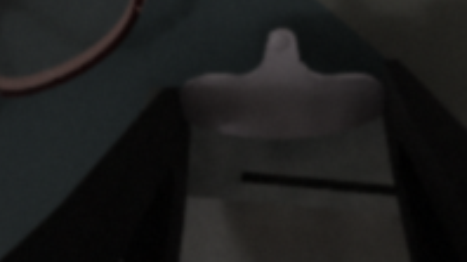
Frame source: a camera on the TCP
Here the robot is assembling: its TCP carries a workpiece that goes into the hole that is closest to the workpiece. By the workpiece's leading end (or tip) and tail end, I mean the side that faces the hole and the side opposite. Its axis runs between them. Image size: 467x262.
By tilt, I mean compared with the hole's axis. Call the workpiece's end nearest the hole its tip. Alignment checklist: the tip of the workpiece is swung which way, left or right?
right
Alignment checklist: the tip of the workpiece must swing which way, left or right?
left
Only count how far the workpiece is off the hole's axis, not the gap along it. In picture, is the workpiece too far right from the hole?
No
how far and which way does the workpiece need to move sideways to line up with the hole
13.8 mm right
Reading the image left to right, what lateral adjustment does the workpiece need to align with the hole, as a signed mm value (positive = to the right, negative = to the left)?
+13.8 mm
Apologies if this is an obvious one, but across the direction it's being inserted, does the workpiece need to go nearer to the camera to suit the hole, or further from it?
further
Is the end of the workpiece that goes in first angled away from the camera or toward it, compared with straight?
away
